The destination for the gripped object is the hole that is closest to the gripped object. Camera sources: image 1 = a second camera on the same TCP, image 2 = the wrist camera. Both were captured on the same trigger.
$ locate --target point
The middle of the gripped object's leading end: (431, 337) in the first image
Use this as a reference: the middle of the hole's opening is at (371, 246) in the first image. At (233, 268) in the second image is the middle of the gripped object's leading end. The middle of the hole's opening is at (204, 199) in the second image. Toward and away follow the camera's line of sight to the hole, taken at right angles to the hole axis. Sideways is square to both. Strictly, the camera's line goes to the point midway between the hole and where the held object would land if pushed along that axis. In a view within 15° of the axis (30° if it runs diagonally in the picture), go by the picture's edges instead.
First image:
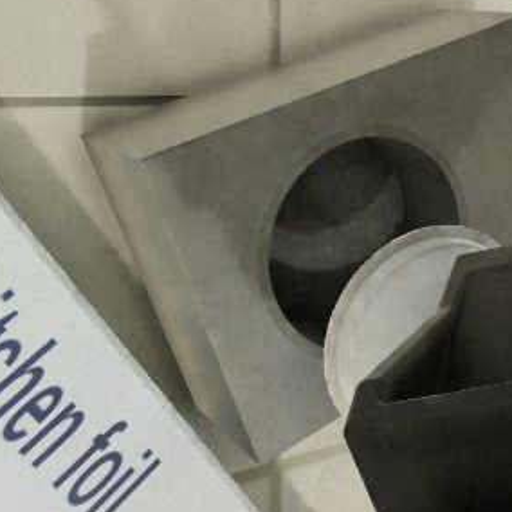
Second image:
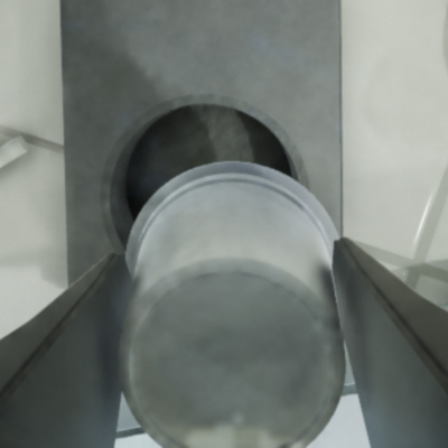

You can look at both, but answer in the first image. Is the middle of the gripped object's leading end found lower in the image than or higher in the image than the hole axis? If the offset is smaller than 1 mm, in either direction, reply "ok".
lower
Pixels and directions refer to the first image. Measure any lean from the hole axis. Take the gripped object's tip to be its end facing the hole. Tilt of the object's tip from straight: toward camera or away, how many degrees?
Away, 4.1°
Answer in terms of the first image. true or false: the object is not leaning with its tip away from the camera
false
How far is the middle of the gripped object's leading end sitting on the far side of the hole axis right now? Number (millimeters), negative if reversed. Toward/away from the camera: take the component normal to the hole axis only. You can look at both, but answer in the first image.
-1
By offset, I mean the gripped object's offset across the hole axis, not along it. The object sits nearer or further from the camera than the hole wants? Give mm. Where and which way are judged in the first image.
Nearer, 1 mm.
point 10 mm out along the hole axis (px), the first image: (393, 255)
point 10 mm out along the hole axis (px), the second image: (202, 205)
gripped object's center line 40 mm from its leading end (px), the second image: (230, 351)
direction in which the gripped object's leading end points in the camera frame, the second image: [0.07, -0.14, 0.99]
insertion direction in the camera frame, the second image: [0.07, -0.05, 1.00]
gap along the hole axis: 37 mm
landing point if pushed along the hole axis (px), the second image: (233, 234)
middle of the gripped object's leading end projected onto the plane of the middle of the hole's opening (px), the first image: (346, 293)
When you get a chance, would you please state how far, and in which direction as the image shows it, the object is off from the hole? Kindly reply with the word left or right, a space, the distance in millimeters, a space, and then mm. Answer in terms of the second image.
right 9 mm
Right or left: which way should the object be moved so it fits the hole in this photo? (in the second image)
left
